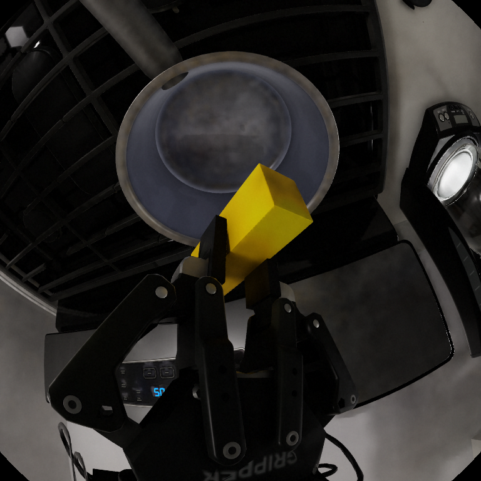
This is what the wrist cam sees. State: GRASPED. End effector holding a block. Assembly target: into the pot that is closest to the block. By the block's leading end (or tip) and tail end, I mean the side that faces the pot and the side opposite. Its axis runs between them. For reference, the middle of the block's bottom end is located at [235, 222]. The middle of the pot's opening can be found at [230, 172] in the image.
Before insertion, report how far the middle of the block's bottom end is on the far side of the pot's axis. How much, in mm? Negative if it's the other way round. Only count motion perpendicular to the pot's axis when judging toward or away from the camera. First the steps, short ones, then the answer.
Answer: Leading end at [235, 222], pot at [230, 172]
Gap along the axis ≈ 33.5 mm
Pushed straight in, it lands at [229, 190]
Its miss has a component of 17.4 px further from the camera
Scale that way ≈ 1.22 px/mm
Offset = 17.4 / 1.22 = 14.3 mm
Final answer: 14.3

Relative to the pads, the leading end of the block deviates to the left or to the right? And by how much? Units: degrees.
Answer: Left, 9°

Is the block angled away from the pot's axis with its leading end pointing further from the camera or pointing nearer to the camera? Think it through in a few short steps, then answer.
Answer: If it were straight, the block would be seen about 43° from end-on
It's seen about 49° from end-on
Its tail end leans 49 - 43 = 6° further from the camera, so its leading end points nearer to the camera
Final answer: Nearer

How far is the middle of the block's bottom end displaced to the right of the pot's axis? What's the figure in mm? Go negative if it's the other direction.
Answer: -3.0
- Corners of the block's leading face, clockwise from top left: [259, 162], [294, 180], [220, 260], [190, 254]
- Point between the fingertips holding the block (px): [237, 237]
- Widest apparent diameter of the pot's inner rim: 215 px
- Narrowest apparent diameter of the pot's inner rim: 188 px
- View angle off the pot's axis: 30°
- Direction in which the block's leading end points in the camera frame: [-0.14, -0.80, 0.58]
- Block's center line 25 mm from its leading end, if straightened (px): [240, 255]
